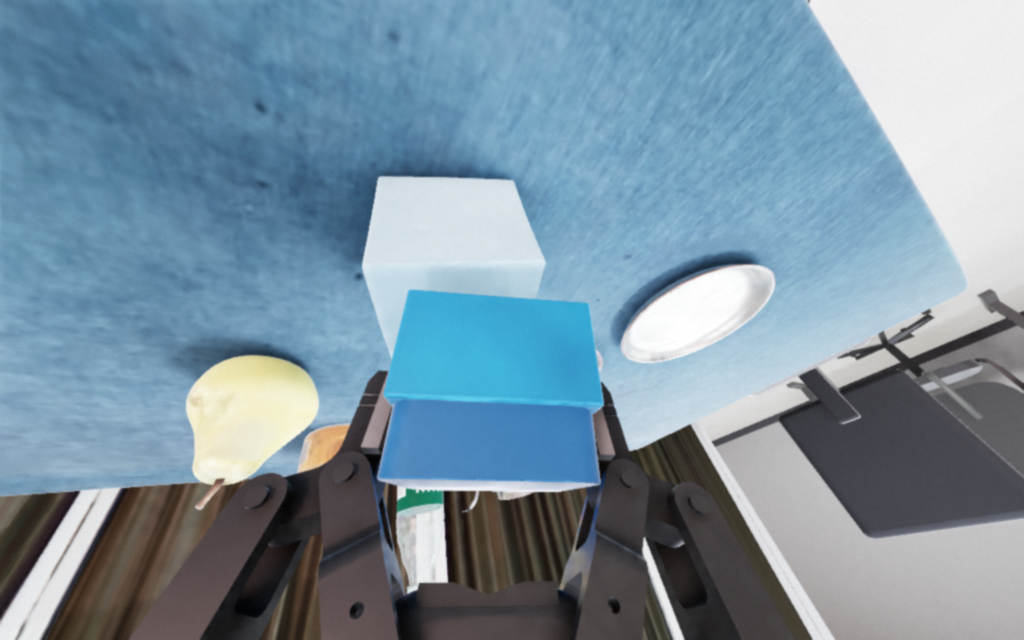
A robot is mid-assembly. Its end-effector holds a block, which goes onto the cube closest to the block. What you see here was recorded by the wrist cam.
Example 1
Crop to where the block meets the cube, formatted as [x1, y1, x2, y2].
[230, 120, 700, 590]
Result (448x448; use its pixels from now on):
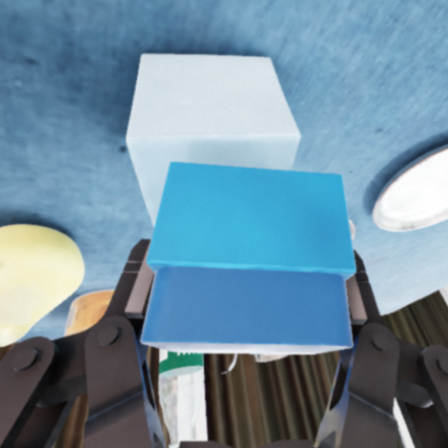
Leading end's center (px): [252, 208]
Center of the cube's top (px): [218, 196]
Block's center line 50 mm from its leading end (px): [247, 332]
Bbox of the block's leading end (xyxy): [168, 160, 343, 238]
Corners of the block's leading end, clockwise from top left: [168, 160], [343, 174], [305, 238], [190, 232]
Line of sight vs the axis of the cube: 51°
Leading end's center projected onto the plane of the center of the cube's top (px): [248, 188]
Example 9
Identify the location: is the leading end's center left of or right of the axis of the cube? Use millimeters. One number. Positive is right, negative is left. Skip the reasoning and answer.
14.6
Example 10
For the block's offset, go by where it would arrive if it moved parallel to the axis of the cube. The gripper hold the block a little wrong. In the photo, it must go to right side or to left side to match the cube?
Left side
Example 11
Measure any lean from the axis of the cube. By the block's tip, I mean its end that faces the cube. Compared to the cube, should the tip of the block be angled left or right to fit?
Left.
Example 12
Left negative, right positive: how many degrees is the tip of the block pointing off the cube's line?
12°
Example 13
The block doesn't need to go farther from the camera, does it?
Yes, it does.
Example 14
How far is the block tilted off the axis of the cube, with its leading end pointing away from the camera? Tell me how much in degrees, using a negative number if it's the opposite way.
-7
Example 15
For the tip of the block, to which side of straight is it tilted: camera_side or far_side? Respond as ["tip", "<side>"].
["tip", "camera_side"]
